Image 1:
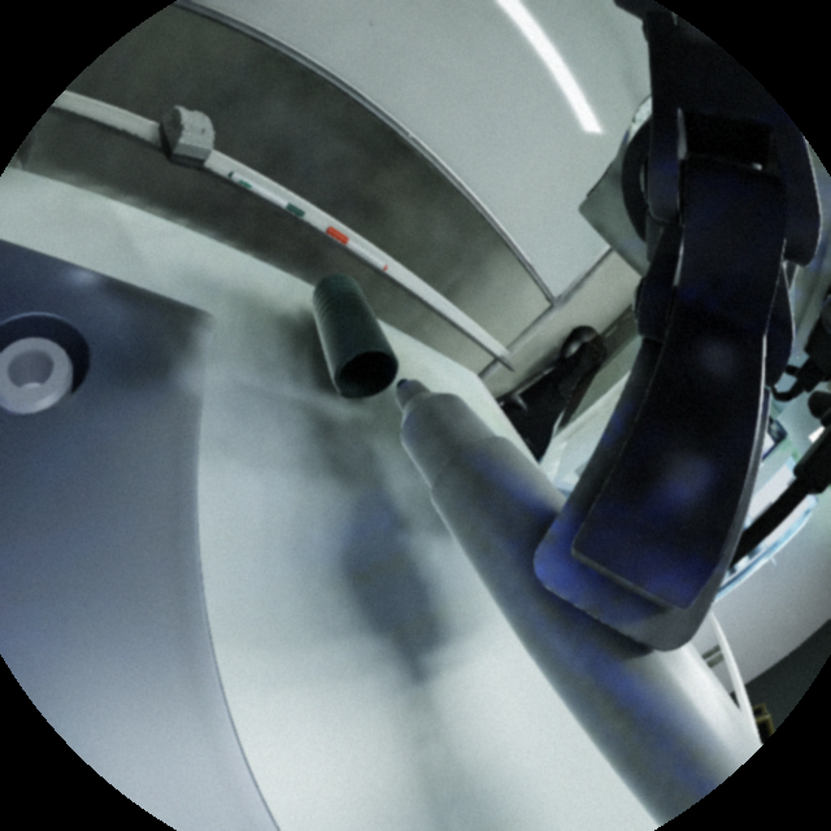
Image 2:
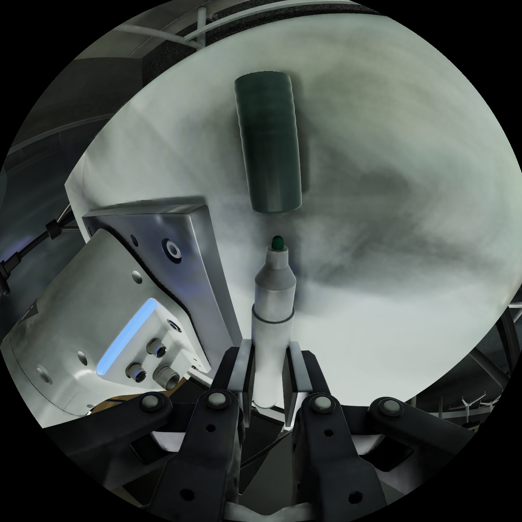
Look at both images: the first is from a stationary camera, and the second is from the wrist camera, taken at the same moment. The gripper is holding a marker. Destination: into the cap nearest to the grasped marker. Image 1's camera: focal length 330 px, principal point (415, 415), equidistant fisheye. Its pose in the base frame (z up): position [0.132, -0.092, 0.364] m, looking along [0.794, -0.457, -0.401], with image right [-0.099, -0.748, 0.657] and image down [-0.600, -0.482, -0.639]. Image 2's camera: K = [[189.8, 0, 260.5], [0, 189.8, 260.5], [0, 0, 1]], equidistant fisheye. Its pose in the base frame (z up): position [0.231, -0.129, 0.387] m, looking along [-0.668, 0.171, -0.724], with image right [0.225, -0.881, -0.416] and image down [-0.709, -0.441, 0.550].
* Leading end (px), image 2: (278, 236)
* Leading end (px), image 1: (401, 382)

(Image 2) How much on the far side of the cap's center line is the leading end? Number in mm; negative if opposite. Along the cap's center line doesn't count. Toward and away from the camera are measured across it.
-6.8

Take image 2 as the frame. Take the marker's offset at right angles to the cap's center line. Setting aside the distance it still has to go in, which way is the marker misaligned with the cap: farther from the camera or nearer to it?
Nearer
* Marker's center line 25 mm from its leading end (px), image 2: (274, 298)

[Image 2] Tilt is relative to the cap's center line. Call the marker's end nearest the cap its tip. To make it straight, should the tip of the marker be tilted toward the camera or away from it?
The tip should be tilted 9° toward the camera.

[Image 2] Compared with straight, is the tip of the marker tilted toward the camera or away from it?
The tip is tilted 9° away from the camera.

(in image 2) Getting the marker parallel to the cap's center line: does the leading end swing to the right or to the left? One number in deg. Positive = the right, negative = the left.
-7
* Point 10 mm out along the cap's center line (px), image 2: (278, 231)
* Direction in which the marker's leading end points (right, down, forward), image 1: [-0.44, -0.59, 0.68]
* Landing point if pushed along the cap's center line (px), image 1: (390, 360)
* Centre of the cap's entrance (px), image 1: (367, 375)
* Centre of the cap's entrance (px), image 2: (276, 205)
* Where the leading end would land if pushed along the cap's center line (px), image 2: (276, 212)
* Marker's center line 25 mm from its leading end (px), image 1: (458, 454)
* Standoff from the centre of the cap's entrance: 8.2 mm

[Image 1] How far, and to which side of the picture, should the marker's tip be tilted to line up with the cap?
7° to the right

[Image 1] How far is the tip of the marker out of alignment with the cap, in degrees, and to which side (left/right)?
7 degrees, left

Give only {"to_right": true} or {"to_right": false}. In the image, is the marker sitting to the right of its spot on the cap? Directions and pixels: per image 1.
{"to_right": true}

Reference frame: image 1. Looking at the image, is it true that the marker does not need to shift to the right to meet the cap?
Yes
